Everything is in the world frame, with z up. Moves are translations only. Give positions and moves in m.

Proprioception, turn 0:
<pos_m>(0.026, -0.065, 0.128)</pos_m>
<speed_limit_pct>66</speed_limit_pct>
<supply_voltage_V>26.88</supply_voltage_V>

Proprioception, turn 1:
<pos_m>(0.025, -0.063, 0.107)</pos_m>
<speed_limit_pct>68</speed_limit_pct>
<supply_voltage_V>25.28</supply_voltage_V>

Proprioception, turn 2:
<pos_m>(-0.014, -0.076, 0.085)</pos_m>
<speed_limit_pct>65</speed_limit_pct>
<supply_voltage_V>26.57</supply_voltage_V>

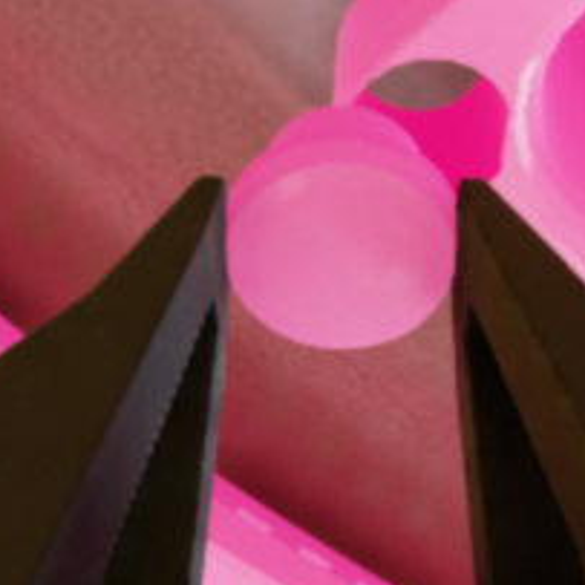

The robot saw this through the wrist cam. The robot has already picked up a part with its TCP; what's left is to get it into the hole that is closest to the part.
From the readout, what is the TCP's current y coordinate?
-0.076

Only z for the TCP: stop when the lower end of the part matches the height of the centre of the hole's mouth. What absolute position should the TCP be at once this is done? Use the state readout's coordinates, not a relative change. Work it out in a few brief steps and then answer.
Now at (-0.014, -0.076, 0.085)
Move by (0.000, 0.000, -0.007)
x: -0.014 + 0.000 = -0.014
y: -0.076 + 0.000 = -0.076
z: 0.085 - 0.007 = 0.078
Answer: (-0.014, -0.076, 0.078)

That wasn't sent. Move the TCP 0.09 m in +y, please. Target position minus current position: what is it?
(0.000, 0.090, 0.000)
